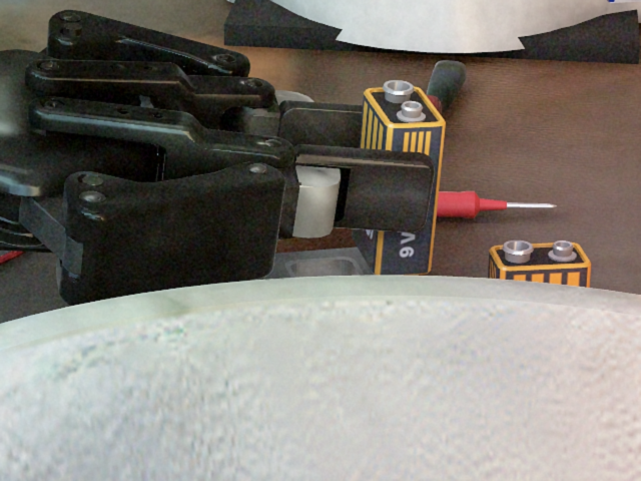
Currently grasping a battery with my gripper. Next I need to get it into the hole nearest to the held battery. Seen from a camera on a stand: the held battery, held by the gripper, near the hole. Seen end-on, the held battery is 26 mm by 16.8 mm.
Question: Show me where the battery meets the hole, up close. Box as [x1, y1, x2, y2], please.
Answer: [230, 0, 610, 380]
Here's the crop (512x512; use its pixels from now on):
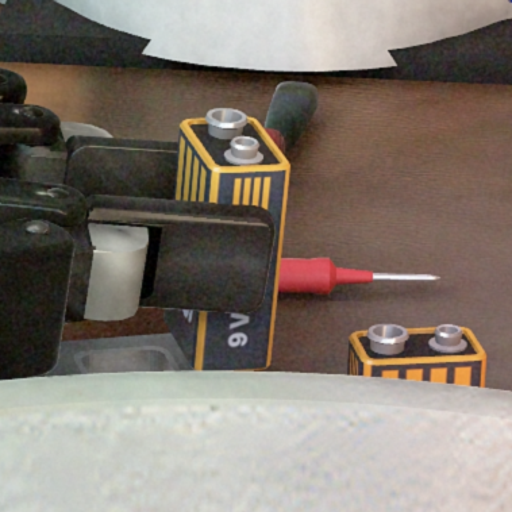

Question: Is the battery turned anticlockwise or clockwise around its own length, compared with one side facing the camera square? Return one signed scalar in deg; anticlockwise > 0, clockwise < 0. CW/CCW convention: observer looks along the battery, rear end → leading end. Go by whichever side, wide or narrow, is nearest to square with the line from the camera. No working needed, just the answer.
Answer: +18.8

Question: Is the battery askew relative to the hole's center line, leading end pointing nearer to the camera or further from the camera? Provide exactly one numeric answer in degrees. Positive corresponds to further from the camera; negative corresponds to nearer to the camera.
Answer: +3.8

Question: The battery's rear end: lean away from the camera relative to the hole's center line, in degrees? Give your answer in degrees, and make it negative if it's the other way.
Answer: -3.8

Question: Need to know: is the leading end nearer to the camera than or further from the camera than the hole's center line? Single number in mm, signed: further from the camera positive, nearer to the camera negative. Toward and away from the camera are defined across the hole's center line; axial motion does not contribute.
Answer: +1.1

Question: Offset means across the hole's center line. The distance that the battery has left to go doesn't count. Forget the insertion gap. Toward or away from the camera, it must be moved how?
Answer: Toward the camera

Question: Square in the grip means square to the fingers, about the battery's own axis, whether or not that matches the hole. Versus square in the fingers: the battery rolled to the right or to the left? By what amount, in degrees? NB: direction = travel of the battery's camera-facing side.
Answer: 6.7 degrees right

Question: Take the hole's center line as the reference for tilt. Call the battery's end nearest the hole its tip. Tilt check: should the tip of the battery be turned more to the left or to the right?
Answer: right

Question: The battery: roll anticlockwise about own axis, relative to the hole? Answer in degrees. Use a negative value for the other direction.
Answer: +2.0

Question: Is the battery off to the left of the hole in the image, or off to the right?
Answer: It's off to the right.

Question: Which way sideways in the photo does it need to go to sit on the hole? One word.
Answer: left

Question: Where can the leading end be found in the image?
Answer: (216, 343)

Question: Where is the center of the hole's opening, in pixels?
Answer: (134, 377)

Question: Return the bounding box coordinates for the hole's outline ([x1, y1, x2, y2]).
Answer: [78, 348, 192, 407]

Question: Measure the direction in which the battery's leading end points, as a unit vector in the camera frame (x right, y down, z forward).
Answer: [-0.07, 0.89, 0.45]

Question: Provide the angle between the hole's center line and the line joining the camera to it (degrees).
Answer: 66.3

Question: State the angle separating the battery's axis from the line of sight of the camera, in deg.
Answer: 63.3

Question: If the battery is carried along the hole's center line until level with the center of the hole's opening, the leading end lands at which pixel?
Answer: (215, 377)

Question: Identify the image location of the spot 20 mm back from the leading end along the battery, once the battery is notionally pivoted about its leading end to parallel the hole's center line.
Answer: (218, 252)
